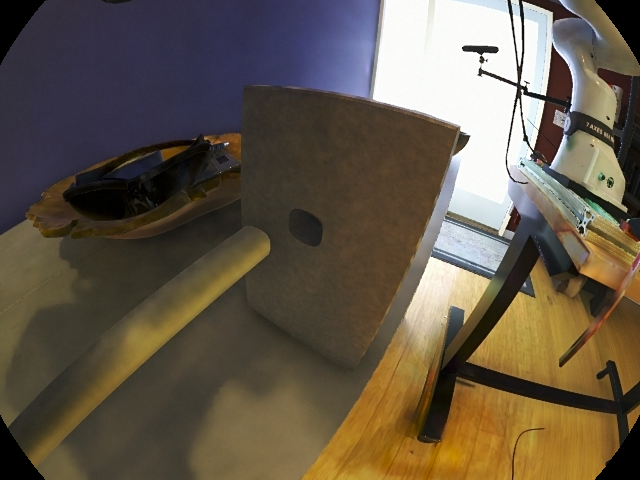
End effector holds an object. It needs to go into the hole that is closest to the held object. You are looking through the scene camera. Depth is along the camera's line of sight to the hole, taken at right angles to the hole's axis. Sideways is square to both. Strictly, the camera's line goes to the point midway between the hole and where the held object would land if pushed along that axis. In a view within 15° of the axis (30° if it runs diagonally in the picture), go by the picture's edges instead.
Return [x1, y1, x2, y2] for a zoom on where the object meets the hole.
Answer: [160, 140, 360, 340]
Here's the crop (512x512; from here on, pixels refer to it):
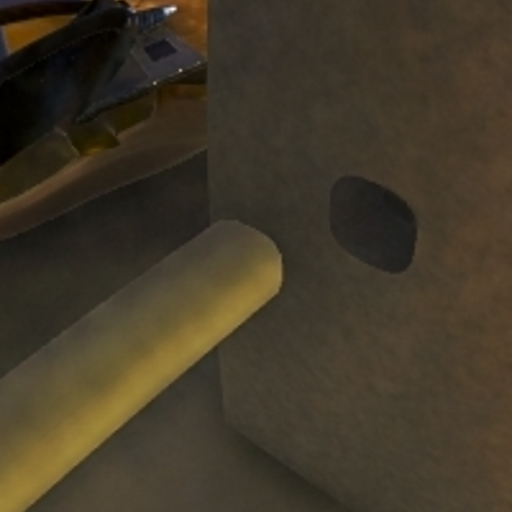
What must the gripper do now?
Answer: Tilt the object's tail end 5 degrees toward the top of the picture, pivoting on its leading end. Shift the object 0.50 cm toward the bottom of the picture and 0.71 cm nearer to the camera. Then guide it straight in.
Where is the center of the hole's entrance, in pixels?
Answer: (370,225)
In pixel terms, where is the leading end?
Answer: (253,252)
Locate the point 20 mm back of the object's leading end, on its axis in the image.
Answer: (132,347)
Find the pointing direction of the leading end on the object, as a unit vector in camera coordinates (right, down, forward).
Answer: [0.50, -0.50, 0.71]
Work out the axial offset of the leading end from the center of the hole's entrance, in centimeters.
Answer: 1.27
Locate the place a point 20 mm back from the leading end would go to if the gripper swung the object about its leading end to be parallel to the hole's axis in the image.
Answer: (124,333)
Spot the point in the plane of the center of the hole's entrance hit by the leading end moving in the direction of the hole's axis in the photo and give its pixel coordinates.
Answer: (318,213)
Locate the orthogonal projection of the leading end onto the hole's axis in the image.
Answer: (306,269)
